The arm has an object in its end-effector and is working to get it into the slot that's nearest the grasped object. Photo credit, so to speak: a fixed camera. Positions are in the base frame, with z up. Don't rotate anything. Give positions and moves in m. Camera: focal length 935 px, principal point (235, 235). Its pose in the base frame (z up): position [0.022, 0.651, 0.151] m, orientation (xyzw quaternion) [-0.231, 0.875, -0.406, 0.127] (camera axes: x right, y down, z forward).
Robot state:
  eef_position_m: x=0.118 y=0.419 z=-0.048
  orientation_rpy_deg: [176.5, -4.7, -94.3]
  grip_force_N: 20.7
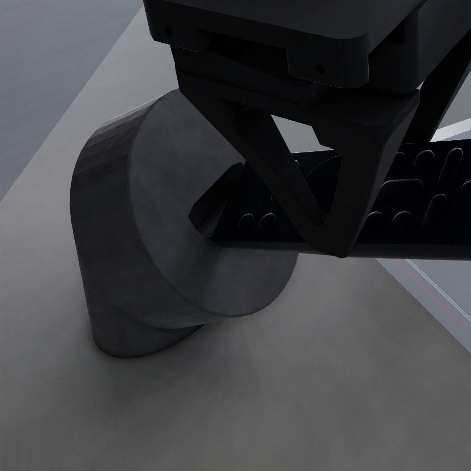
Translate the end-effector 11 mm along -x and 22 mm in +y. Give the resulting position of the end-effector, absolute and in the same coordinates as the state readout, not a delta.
x=0.107 y=0.441 z=-0.048
